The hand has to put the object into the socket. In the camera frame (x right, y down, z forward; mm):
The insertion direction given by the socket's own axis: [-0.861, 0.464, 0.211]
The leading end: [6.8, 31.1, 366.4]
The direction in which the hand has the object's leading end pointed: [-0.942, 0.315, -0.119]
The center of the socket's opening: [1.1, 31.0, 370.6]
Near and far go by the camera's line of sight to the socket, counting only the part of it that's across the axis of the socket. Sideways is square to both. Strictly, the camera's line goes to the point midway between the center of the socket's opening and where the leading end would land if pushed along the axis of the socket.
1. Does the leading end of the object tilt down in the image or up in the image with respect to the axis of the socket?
up
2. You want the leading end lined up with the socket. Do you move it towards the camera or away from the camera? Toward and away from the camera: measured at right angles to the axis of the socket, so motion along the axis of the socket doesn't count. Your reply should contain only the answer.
away
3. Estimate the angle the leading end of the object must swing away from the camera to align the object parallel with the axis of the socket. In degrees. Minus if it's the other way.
+20
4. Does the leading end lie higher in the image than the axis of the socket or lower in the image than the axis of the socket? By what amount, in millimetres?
lower, 3 mm
